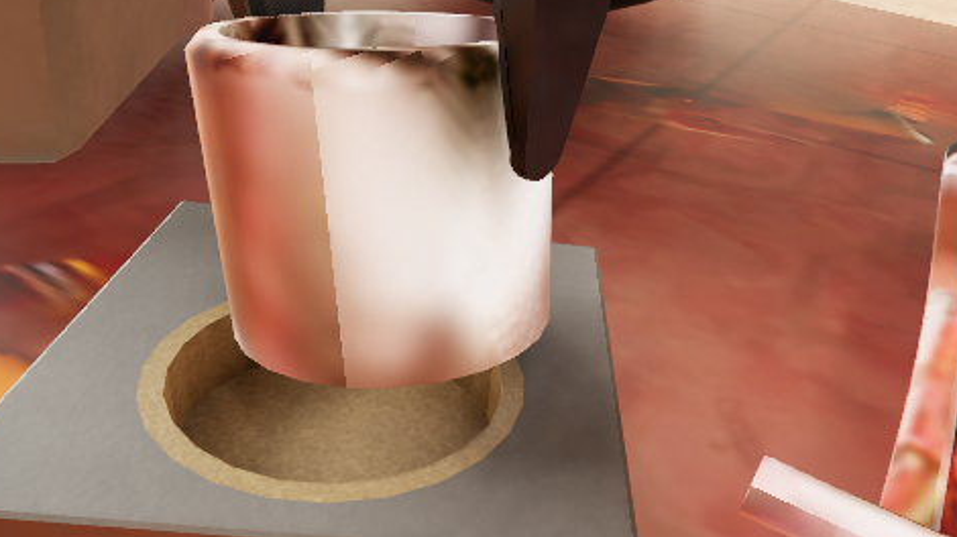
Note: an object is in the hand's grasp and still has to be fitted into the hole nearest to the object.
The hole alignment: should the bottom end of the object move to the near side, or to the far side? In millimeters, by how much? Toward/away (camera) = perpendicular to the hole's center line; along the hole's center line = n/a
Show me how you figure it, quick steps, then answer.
Lower end at (397, 311), hole at (341, 372)
Gap along the axis ≈ 7.5 mm
Pushed straight in, it lands at (395, 347)
Its miss has a component of 25.4 px to the far side
Scale that way ≈ 3.26 px/mm
Offset = 25.4 / 3.26 = 7.8 mm
So: 7.8 mm to the near side

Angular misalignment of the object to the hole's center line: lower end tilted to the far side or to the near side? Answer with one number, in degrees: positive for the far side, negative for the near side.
-6

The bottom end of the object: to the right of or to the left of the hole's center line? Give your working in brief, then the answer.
Lower end at (397, 311), hole at (341, 372)
Gap along the axis ≈ 7.5 mm
Pushed straight in, it lands at (395, 347)
Its miss has a component of 53.5 px right
Scale that way ≈ 5.95 px/mm
Offset = 53.5 / 5.95 = 9.0 mm
So: Right

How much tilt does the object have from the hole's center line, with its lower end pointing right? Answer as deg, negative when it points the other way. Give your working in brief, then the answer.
Lower end at (397, 311)
30 mm back along its center line: (383, 136)
If it were straight, that would be at (402, 143)
The difference has a component of 19.0 px left
At about 6.62 px/mm, that's 19.0 / 6.62 = 2.9 mm
Its rear end leans asin(2.9 / 30) = 6° that way, so its lower end points right
So: 6

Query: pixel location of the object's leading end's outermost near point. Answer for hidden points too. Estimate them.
(399, 387)

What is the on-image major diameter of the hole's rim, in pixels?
340

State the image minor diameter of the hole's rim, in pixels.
192

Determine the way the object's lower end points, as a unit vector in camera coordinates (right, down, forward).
[-0.02, 0.89, 0.46]

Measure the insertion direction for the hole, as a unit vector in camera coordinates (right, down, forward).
[-0.14, 0.83, 0.54]

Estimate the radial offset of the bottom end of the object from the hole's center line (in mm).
11.9
